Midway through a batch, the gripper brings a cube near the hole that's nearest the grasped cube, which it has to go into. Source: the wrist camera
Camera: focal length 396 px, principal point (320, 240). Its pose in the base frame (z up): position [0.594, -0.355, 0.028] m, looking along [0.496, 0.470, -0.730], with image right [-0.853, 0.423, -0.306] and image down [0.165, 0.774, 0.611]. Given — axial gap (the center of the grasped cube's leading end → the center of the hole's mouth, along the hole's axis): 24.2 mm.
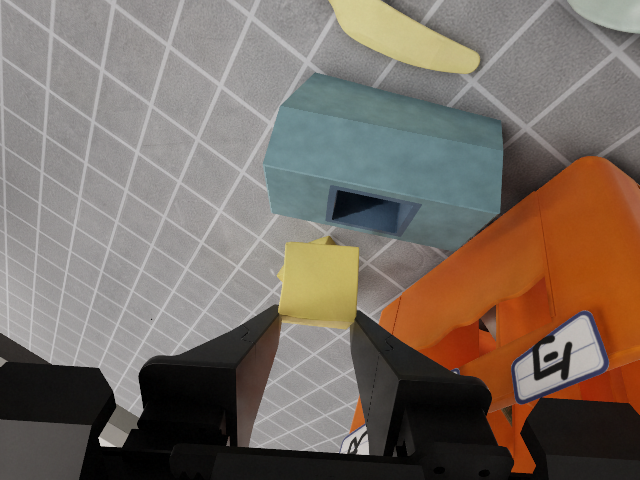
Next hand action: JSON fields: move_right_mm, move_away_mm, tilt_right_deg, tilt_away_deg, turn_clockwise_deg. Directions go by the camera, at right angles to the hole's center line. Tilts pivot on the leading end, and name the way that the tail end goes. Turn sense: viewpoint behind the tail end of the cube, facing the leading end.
{"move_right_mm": 20.0, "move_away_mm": -8.0, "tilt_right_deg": -8, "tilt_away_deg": 0, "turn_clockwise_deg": -2}
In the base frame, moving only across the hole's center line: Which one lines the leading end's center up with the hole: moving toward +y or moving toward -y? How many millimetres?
+y, 5.1 mm
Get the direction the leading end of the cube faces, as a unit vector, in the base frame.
[-0.03, -0.54, -0.84]
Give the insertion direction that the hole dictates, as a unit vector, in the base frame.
[-0.15, -0.46, -0.87]
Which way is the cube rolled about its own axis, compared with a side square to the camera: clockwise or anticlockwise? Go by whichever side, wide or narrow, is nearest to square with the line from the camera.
clockwise
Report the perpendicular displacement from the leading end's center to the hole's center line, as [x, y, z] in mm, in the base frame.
[-20.9, 5.1, 1.0]
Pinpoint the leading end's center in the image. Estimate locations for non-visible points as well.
(320, 254)
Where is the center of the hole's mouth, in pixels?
(368, 213)
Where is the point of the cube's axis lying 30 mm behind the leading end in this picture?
(316, 314)
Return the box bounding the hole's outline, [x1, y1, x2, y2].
[331, 189, 413, 233]
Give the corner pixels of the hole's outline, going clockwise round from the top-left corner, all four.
(336, 189), (413, 205), (396, 233), (331, 219)
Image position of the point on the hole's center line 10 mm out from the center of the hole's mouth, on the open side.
(365, 231)
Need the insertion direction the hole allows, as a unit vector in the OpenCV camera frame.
[0.20, -0.92, 0.34]
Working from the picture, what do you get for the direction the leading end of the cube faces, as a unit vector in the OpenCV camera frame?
[0.06, -0.94, 0.35]
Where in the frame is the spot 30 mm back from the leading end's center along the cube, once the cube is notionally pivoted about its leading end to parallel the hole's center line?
(307, 312)
